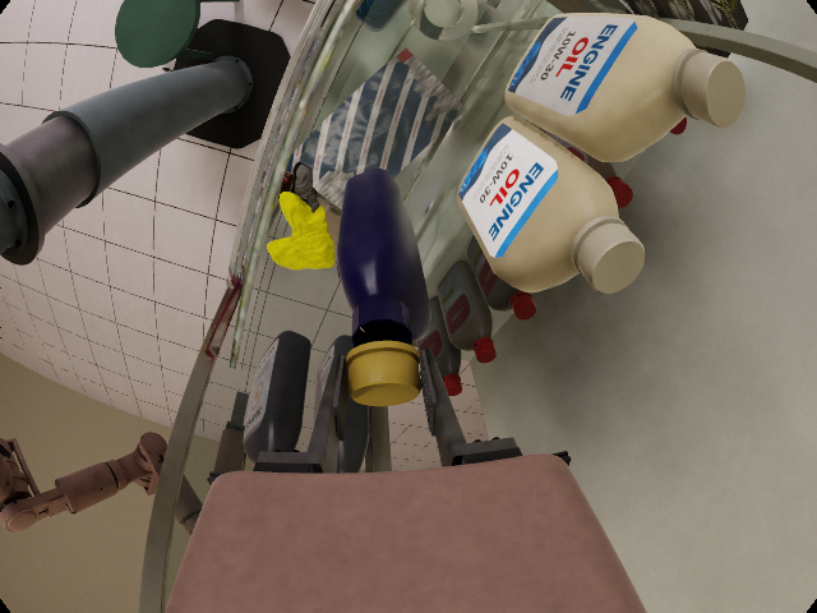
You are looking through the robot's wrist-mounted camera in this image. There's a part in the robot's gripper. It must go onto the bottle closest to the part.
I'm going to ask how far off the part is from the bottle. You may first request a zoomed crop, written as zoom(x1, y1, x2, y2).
zoom(310, 280, 450, 420)
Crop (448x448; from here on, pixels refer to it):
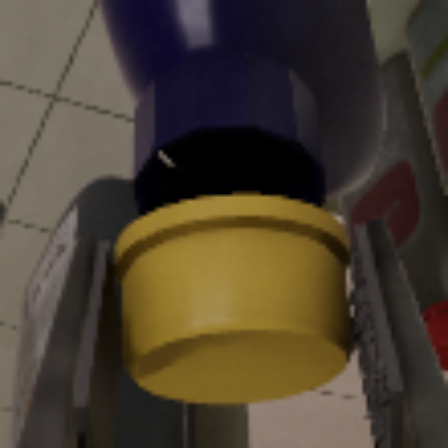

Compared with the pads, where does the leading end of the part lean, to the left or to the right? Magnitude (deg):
0°

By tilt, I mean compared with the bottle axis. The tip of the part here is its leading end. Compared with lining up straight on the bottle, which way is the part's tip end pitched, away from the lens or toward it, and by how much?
Toward the lens, 13°

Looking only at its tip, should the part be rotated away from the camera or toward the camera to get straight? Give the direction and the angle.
Away from the camera, 13°
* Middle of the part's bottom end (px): (231, 251)
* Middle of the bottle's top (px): (229, 193)
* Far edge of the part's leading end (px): (234, 298)
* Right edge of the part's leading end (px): (348, 244)
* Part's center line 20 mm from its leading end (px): (237, 346)
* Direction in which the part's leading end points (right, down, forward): [-0.09, -0.82, 0.56]
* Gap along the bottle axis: 15.0 mm
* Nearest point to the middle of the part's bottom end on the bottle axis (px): (233, 250)
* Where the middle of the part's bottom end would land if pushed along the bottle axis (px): (228, 194)
